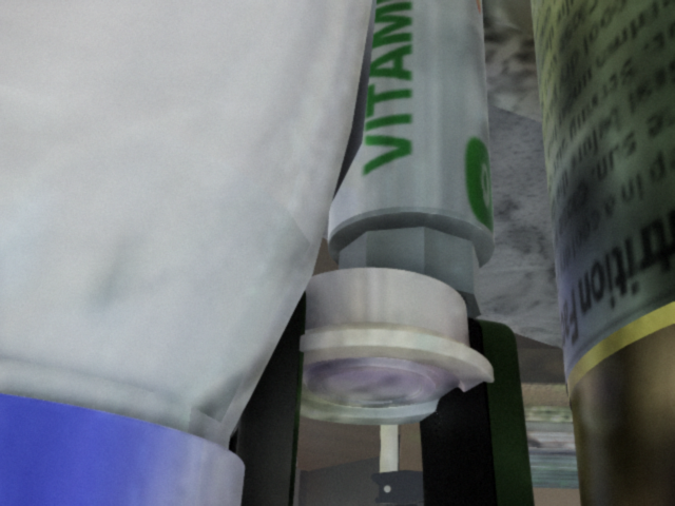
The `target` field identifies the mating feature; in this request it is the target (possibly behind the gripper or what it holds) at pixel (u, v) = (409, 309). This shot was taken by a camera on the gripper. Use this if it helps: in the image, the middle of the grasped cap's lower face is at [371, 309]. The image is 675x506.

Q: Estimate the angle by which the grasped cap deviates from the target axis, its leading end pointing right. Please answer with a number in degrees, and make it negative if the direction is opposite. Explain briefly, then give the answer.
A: Leading end at [371, 309]
10 mm back along its center line: [371, 371]
If it were straight, that would be at [369, 373]
The difference has a component of 1.8 px right
At about 6.81 px/mm, that's 1.8 / 6.81 = 0.3 mm
Its back end leans asin(0.3 / 10) = 2° that way, so its leading end points left
Answer: -2
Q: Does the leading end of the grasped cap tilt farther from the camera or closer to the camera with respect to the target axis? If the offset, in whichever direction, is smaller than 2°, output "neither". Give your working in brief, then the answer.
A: Leading end at [371, 309]
10 mm back along its center line: [371, 371]
If it were straight, that would be at [369, 373]
The difference has a component of 1.5 px closer to the camera
At about 1.91 px/mm, that's 1.5 / 1.91 = 0.8 mm
Its back end leans asin(0.8 / 10) = 5° that way, so its leading end points farther from the camera
Answer: Farther
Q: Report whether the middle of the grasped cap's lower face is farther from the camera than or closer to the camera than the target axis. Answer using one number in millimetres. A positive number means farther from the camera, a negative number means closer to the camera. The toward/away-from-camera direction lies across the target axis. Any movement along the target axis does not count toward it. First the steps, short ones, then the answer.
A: Leading end at [371, 309], target at [409, 309]
Gap along the axis ≈ 2.9 mm
Pushed straight on, it lands at [372, 292]
Its miss has a component of 16.5 px closer to the camera
Scale that way ≈ 2.31 px/mm
Offset = 16.5 / 2.31 = 7.1 mm
Answer: -7.1
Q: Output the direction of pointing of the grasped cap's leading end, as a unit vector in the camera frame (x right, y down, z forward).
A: [0.02, -0.87, 0.50]
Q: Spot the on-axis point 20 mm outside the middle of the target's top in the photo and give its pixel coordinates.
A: [409, 433]
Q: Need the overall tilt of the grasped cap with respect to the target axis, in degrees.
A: 5°
